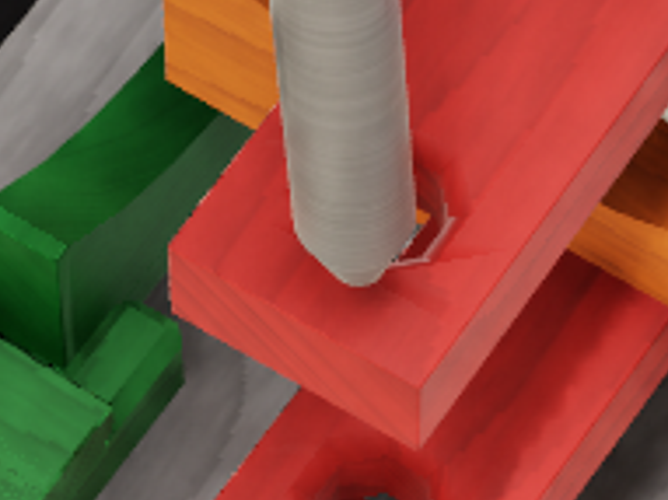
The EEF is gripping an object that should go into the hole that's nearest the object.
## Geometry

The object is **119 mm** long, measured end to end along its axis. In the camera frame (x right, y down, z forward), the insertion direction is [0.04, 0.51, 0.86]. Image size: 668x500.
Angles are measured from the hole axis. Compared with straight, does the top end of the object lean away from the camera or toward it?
away
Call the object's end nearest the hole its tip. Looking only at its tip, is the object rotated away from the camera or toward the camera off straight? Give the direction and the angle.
Toward the camera, 4°
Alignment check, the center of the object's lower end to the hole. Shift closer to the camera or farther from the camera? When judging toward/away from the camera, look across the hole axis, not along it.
Farther
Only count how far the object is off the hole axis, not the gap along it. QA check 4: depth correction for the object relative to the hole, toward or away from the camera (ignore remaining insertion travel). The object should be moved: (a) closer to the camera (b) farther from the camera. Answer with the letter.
b
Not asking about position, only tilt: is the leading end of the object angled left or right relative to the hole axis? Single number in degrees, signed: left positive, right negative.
-3
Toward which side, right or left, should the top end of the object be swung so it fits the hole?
right
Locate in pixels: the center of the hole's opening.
(381, 196)
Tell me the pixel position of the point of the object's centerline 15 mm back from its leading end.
(347, 135)
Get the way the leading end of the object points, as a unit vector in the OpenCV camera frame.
[0.09, 0.57, 0.82]
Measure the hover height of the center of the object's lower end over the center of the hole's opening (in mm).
2
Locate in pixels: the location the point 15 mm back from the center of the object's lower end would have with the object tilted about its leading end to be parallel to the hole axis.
(359, 149)
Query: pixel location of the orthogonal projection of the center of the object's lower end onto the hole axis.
(381, 180)
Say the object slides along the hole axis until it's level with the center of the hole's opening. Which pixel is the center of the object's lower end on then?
(359, 282)
